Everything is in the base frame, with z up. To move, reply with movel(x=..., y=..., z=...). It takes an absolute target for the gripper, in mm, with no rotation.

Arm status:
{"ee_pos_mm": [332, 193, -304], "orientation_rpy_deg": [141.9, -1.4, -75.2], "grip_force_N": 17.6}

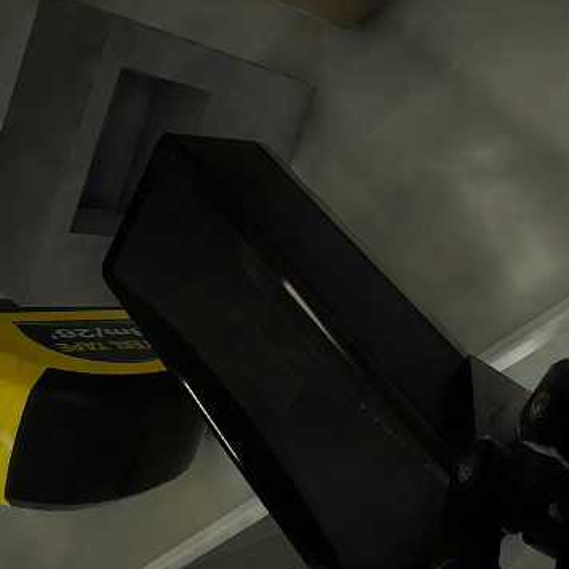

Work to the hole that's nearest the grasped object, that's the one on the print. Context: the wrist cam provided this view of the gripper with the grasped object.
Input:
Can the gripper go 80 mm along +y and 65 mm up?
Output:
movel(x=332, y=273, z=-239)
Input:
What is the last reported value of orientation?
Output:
[141.9, -1.4, -75.2]
